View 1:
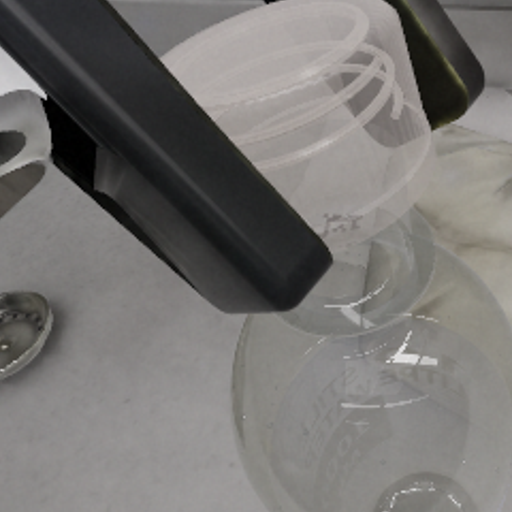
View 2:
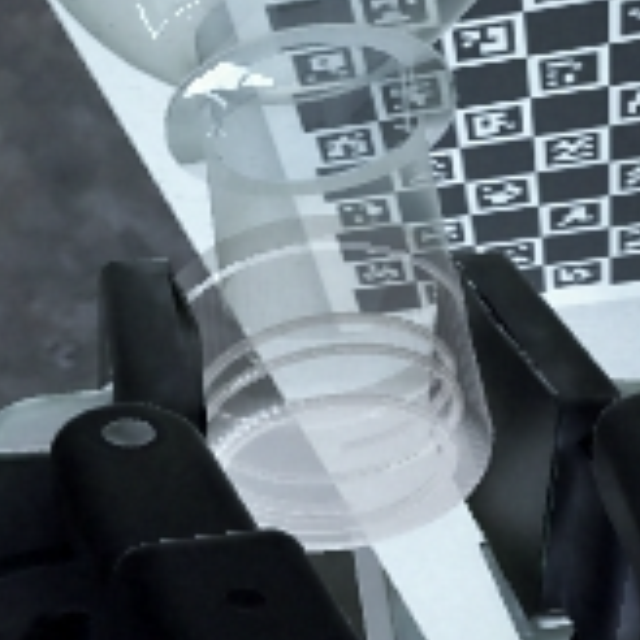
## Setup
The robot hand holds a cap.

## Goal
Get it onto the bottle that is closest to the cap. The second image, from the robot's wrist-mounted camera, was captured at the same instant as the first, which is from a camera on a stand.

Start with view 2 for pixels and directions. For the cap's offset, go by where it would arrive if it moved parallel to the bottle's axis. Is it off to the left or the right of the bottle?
left
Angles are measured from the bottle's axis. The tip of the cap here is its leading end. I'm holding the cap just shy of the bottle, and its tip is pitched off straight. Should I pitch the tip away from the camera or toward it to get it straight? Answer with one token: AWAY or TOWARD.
TOWARD
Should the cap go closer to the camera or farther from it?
Closer
